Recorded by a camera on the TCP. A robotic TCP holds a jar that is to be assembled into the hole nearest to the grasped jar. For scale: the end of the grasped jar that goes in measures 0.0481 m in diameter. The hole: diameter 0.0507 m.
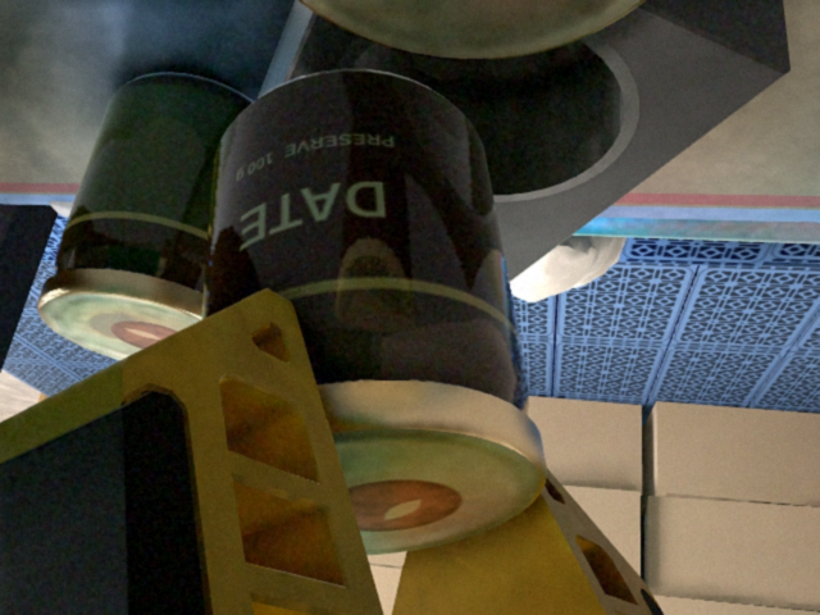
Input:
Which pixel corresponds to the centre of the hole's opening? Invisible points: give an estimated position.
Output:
(480, 118)
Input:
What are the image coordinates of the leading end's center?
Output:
(351, 166)
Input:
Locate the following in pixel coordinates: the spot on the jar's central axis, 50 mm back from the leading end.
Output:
(365, 414)
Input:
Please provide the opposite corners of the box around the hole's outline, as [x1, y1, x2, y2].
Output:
[344, 12, 623, 195]
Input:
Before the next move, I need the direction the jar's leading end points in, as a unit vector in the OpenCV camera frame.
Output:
[-0.08, -0.82, 0.56]
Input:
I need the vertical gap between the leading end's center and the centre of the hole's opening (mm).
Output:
11.9 mm
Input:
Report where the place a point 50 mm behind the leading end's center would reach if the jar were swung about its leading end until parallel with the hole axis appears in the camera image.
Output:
(303, 433)
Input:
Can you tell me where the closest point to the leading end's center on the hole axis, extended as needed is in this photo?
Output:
(475, 171)
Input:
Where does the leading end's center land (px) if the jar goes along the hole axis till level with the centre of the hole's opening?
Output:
(360, 113)
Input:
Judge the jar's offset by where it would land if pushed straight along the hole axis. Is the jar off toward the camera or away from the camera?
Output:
away from the camera
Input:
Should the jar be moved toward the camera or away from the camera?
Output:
toward the camera
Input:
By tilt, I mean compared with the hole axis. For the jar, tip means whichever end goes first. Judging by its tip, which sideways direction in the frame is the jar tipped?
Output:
Left
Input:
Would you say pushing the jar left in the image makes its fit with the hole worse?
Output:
Yes
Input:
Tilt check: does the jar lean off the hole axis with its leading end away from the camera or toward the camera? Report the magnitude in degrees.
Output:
Away, 10 degrees
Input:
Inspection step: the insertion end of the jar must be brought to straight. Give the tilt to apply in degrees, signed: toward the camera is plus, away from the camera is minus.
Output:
10°
